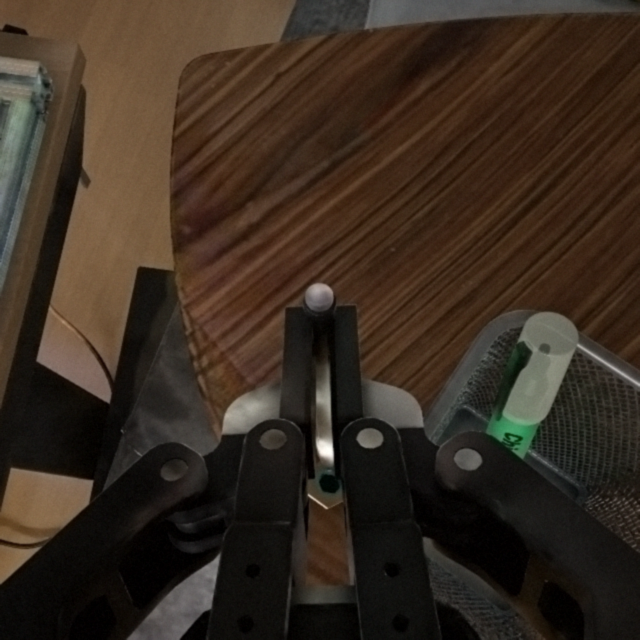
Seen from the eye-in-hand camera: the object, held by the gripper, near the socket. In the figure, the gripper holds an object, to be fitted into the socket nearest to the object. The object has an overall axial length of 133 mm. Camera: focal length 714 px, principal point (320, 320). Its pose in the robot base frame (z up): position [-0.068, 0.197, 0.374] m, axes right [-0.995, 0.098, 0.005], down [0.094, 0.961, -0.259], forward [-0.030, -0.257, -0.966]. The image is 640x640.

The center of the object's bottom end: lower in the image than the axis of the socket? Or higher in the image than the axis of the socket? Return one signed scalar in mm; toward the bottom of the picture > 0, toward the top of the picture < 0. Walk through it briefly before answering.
Lower end at (329, 468), socket at (330, 481)
Gap along the axis ≈ 0.8 mm
Pushed straight in, it lands at (329, 468)
Its miss has a component of 13.1 px toward the top of the picture
Scale that way ≈ 2.61 px/mm
Offset = 13.1 / 2.61 = 5.0 mm
=> -5.0
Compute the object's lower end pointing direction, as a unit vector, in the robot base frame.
[-0.01, 0.24, -0.97]
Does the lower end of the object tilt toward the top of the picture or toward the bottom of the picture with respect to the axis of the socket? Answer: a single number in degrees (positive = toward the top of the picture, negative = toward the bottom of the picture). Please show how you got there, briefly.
Lower end at (329, 468)
50 mm back along its center line: (326, 423)
If it were straight, that would be at (331, 459)
The difference has a component of 36.6 px toward the top of the picture
At about 3.09 px/mm, that's 36.6 / 3.09 = 11.8 mm
Its top leans asin(11.8 / 50) = 14° that way, so its lower end points toward the bottom of the picture
=> -14
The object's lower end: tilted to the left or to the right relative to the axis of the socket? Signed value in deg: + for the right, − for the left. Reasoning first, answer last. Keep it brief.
Lower end at (329, 468)
50 mm back along its center line: (326, 423)
If it were straight, that would be at (331, 459)
The difference has a component of 5.2 px to the left
At about 3.06 px/mm, that's 5.2 / 3.06 = 1.7 mm
Its top leans asin(1.7 / 50) = 2° that way, so its lower end points to the right
=> +2
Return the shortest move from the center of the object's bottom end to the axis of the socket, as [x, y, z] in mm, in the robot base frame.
[0.1, 5.0, 0.0]
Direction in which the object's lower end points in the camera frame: [0.03, 0.48, 0.88]
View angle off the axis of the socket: 3°
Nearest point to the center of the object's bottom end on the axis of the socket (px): (330, 481)
